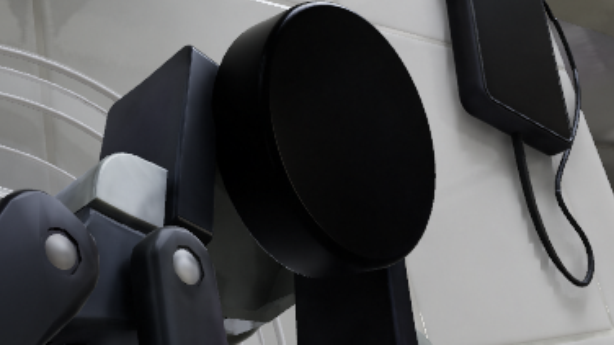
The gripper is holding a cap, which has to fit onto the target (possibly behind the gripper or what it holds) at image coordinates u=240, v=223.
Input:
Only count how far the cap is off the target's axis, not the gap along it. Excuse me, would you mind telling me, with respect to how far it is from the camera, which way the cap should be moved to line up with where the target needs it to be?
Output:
Farther from the camera
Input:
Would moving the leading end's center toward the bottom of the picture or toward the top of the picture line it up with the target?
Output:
down
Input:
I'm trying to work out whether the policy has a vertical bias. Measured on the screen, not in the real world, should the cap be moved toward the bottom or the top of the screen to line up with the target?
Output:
Bottom
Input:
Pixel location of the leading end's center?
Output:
(306, 145)
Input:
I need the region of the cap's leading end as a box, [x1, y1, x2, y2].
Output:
[209, 21, 386, 279]
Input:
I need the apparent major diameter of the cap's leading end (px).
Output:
265
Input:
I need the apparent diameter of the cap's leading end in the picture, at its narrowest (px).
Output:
165
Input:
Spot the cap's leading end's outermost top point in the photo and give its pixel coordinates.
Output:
(259, 23)
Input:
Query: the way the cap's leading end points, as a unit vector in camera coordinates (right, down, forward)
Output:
[-0.73, 0.31, 0.61]
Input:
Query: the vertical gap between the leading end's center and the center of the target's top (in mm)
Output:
30.7
